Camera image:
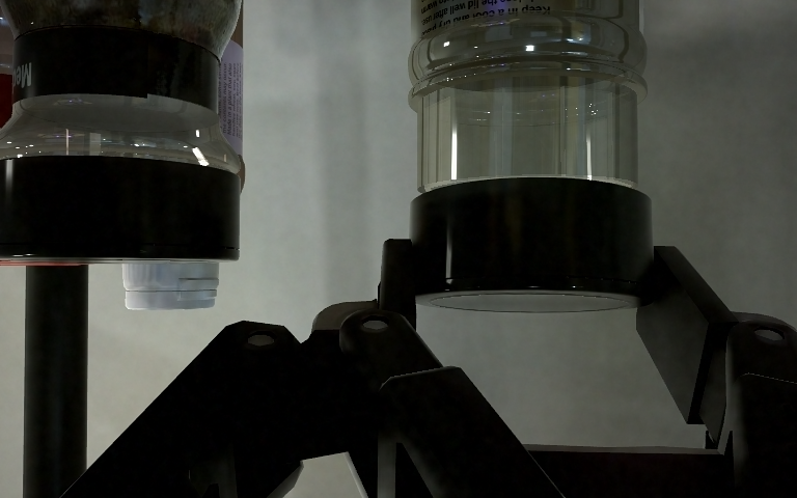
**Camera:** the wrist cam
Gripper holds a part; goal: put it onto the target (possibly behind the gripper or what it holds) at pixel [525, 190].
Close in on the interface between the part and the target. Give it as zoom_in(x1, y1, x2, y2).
zoom_in(340, 90, 730, 480)
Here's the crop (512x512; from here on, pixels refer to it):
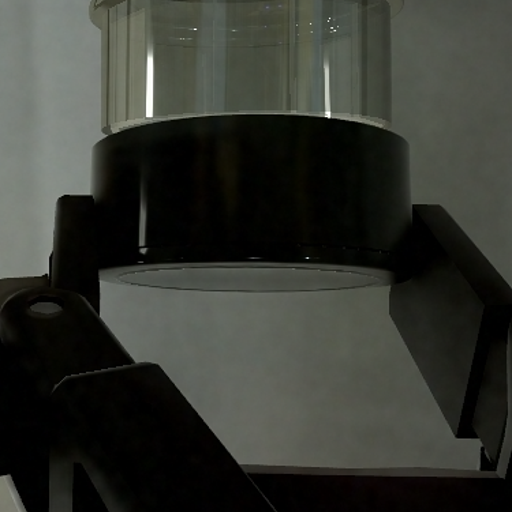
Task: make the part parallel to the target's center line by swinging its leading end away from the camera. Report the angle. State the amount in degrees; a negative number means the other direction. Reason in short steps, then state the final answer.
If it were straight, the part would be seen about 85° from end-on
It's seen about 77° from end-on
Its back end leans 85 - 77 = 8° nearer to the camera, so its leading end points further from the camera
Final answer: -8
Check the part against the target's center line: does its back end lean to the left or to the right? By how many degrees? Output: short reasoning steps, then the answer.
Leading end at (246,154)
20 mm back along its center line: (246,267)
If it were straight, that would be at (246,268)
The difference has a component of 0.3 px to the left
At about 5.89 px/mm, that's 0.3 / 5.89 = 0.1 mm
Its back end leans asin(0.1 / 20) = 0° that way
Final answer: 0°
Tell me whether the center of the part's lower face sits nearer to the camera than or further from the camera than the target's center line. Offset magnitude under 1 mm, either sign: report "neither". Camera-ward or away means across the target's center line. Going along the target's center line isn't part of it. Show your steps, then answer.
Leading end at (246,154), target at (243,131)
Gap along the axis ≈ 4.5 mm
Pushed straight on, it lands at (245,128)
Its miss has a component of 2.6 px nearer to the camera
Scale that way ≈ 0.67 px/mm
Offset = 2.6 / 0.67 = 3.9 mm
Final answer: nearer
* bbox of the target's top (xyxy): [109, 112, 384, 144]
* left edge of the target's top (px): (108,133)
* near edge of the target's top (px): (242,112)
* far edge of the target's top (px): (243,144)
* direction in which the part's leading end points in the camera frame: [0.03, -0.99, 0.17]
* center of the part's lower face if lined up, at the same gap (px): (243,156)
